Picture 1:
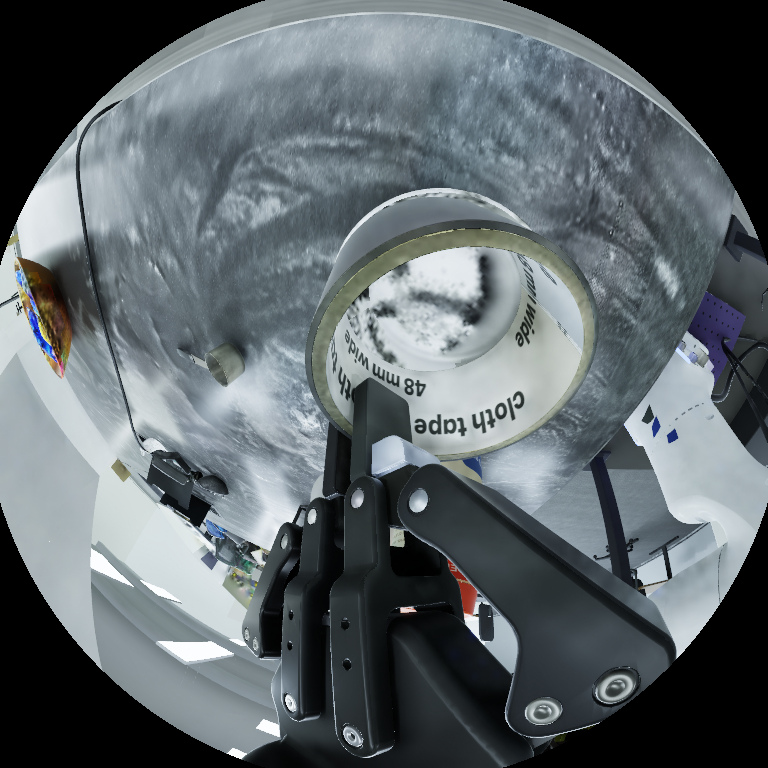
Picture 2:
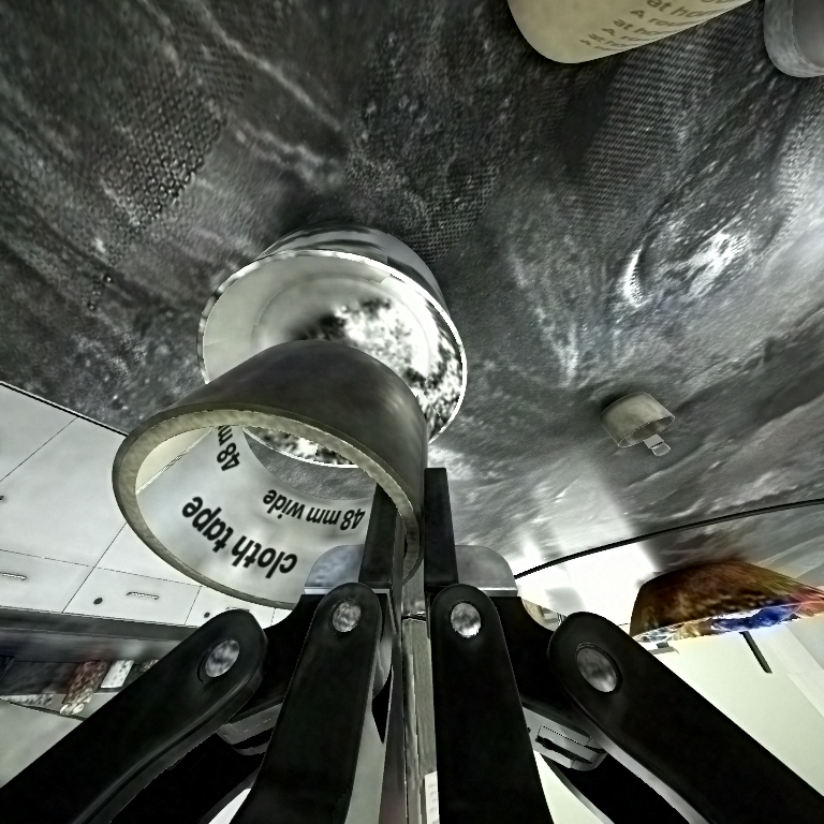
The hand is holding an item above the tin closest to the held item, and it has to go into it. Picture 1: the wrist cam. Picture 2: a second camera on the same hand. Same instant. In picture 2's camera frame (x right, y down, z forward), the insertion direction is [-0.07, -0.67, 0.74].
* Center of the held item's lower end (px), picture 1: [436, 301]
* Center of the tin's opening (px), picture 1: [442, 309]
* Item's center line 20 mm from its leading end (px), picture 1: [445, 326]
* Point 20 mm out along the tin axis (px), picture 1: [441, 326]
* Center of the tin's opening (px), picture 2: [342, 391]
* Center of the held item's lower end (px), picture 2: [329, 438]
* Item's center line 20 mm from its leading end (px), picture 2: [312, 468]
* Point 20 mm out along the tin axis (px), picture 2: [336, 421]
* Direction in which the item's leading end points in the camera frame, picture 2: [0.05, -0.49, 0.87]
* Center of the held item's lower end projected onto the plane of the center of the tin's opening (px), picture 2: [335, 408]
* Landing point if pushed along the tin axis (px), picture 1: [438, 287]
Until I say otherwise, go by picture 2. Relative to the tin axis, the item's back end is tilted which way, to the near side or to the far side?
Near side
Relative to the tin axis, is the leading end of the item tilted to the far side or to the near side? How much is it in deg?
10.2° to the far side
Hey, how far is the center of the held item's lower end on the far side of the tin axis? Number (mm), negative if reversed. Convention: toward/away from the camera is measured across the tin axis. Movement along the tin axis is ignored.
11.5
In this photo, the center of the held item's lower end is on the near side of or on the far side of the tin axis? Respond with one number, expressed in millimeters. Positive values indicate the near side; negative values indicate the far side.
-11.5
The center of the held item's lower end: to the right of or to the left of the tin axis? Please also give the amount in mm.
1.6 mm left
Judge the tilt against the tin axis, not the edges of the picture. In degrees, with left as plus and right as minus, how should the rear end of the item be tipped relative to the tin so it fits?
-10.4°
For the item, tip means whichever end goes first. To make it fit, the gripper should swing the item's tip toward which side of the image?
Left
